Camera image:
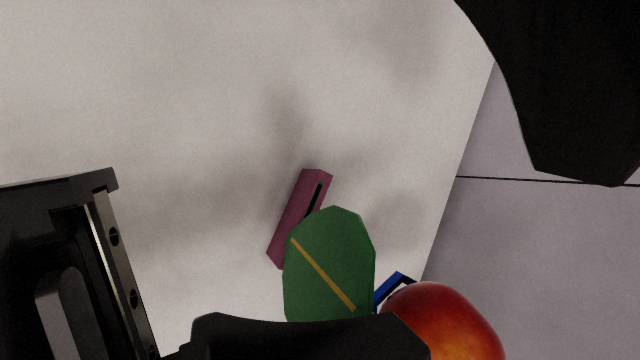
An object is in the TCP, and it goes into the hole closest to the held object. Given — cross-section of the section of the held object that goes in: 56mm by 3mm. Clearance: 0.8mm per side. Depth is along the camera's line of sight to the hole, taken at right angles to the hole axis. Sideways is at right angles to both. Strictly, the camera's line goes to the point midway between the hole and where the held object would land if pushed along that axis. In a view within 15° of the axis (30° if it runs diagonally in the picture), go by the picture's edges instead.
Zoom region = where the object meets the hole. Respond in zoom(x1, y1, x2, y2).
zoom(210, 150, 420, 360)
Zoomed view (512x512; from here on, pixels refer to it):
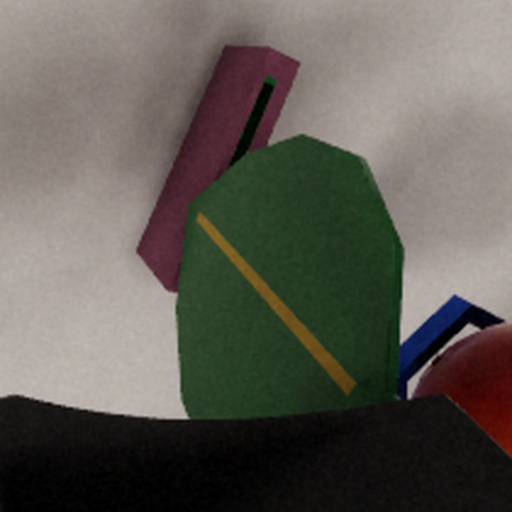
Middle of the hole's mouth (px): [238, 158]
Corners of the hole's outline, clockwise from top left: [264, 81], [274, 86], [211, 236], [200, 232]
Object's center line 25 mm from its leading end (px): [215, 231]
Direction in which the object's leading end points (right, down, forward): [-0.39, -0.13, 0.91]
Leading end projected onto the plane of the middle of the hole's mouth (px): [191, 205]
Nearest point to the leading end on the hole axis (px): [238, 158]

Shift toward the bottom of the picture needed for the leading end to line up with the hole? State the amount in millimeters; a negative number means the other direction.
-22.3

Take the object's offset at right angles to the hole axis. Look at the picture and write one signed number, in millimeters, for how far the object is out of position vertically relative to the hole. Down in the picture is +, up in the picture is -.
+22.3 mm

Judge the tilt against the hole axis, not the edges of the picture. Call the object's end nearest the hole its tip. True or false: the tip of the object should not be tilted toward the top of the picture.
True

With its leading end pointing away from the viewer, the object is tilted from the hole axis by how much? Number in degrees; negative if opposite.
0.0

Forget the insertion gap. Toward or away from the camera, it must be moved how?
Away from the camera

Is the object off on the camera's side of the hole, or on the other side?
the camera's side
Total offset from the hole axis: 23.1 mm
